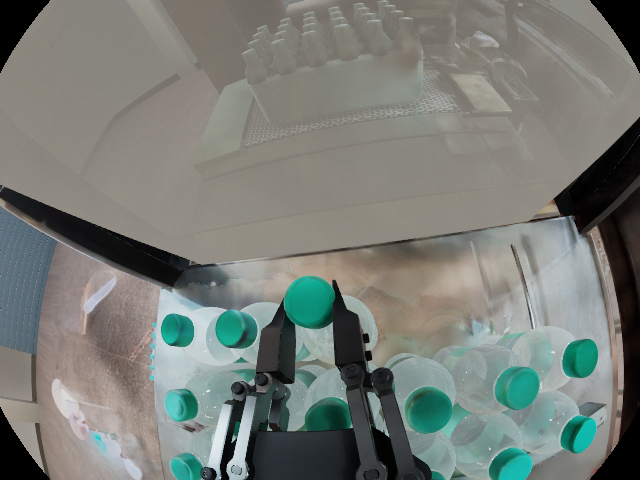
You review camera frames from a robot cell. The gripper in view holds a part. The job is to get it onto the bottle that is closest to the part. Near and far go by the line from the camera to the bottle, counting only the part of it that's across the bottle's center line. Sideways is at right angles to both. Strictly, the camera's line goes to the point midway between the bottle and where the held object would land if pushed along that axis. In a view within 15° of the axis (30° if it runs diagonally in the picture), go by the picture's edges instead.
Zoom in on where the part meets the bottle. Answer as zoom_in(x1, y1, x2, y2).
zoom_in(260, 250, 380, 370)
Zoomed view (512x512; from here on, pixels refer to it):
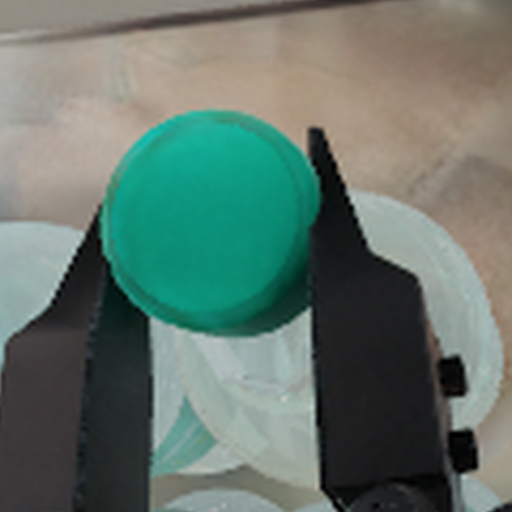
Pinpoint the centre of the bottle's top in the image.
(264, 315)
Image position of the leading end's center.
(237, 234)
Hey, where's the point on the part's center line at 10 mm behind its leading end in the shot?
(218, 224)
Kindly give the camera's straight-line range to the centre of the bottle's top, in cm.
17.1 cm
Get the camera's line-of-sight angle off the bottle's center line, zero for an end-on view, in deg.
14.4
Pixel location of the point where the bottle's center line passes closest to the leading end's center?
(239, 306)
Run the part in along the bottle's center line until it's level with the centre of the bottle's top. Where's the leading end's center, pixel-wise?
(262, 250)
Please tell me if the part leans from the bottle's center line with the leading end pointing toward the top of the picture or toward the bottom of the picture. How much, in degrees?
0.8° up
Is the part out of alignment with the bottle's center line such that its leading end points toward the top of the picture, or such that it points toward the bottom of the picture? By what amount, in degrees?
0.8° up
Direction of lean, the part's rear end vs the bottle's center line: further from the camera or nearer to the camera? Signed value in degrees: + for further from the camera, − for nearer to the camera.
-0.3
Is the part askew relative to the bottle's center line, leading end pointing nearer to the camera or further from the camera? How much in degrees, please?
0.3° further
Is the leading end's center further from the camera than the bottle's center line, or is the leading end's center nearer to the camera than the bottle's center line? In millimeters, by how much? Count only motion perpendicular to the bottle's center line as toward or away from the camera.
5 mm further
